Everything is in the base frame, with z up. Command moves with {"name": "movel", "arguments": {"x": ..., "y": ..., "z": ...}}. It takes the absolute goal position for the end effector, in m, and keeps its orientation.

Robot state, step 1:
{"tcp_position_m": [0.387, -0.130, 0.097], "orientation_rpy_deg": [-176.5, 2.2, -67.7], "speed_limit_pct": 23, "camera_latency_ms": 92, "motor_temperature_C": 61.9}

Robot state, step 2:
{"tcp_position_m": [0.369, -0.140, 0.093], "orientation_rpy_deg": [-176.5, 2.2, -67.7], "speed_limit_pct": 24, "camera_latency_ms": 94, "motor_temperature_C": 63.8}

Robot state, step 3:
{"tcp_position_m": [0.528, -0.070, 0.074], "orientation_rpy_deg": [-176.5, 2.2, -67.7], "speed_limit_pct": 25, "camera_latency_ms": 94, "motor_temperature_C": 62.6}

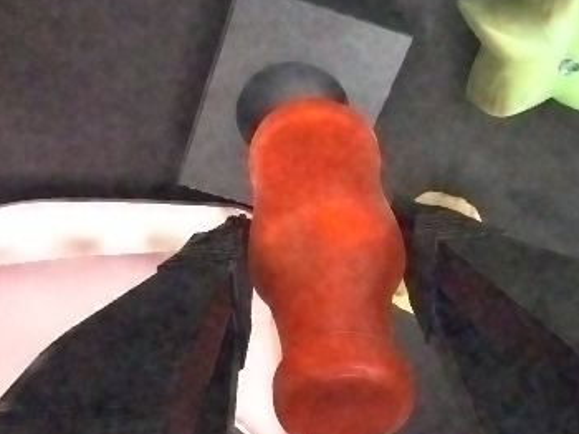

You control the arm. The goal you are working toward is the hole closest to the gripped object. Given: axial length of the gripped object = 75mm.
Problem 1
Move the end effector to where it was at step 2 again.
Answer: {"name": "movel", "arguments": {"x": 0.369, "y": -0.140, "z": 0.093}}
